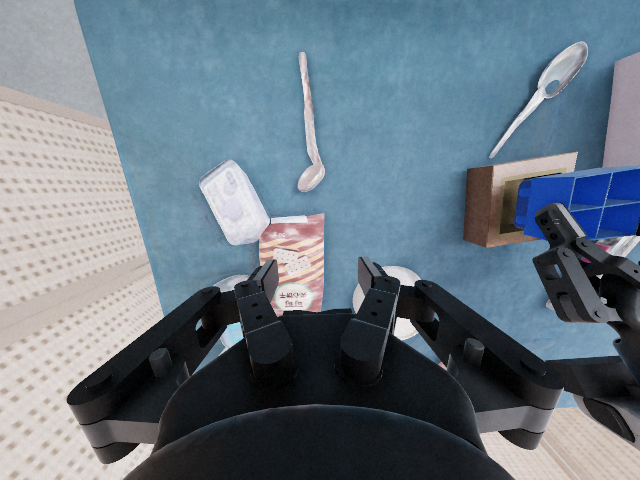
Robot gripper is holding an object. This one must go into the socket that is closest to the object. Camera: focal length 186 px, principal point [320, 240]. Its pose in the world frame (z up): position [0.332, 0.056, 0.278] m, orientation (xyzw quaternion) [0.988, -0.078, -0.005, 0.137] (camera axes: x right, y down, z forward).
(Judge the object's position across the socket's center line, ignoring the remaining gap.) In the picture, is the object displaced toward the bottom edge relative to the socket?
No
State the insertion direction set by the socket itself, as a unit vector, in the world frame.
[0.00, 0.00, -1.00]
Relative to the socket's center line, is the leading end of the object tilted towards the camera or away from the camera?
Away
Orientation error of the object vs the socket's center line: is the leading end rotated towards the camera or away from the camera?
Away
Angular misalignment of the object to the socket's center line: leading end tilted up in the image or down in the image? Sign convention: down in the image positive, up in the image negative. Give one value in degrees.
-1
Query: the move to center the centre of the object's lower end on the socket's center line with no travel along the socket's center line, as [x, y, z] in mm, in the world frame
[-0.8, -4.3, 0.0]
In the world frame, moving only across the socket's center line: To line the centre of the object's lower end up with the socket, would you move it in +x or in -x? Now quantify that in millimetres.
-x, 0.8 mm
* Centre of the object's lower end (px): [542, 201]
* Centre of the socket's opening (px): [529, 204]
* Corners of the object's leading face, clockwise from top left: [519, 180], [574, 172], [564, 221], [512, 228]
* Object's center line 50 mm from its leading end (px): [600, 206]
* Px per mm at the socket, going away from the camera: 0.8
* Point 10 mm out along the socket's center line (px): [538, 205]
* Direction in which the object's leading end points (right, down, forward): [0.06, -0.29, 0.96]
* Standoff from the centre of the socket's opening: 12.9 mm
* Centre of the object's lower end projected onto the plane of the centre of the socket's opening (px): [530, 201]
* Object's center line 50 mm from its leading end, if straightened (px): [604, 205]
